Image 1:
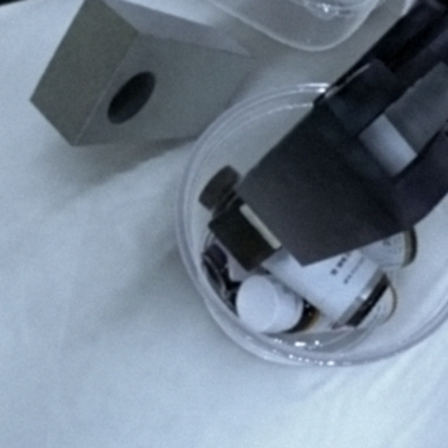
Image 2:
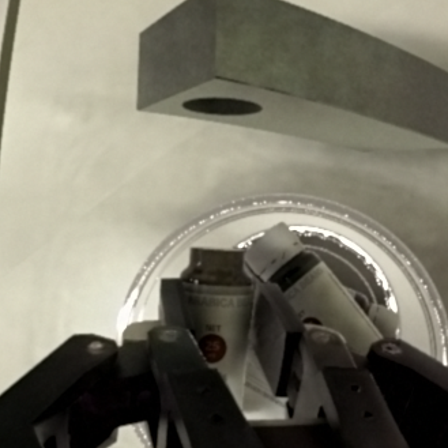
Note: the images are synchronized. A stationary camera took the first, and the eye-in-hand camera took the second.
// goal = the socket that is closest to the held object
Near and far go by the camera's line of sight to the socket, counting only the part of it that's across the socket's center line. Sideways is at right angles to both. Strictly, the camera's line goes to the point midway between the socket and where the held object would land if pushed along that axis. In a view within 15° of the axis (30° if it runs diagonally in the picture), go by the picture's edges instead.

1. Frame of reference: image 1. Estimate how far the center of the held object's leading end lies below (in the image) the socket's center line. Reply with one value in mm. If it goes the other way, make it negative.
4
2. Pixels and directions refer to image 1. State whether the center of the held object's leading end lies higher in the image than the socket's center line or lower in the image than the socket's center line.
Lower
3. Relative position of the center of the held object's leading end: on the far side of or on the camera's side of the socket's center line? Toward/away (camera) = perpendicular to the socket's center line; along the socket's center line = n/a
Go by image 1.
Far side
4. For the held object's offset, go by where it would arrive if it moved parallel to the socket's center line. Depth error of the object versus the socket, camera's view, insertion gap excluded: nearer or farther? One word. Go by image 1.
farther
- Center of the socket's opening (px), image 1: [132, 98]
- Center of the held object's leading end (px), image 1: [215, 184]
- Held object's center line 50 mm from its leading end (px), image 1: [325, 271]
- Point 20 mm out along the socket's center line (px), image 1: [168, 130]
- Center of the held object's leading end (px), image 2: [217, 248]
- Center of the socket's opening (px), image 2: [222, 107]
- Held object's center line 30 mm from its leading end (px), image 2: [212, 339]
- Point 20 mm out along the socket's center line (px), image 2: [220, 169]
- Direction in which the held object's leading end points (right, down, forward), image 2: [0.04, -0.98, -0.19]
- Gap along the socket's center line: 45 mm
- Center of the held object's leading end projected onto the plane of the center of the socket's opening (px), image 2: [223, 111]
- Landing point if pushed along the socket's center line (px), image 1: [130, 110]
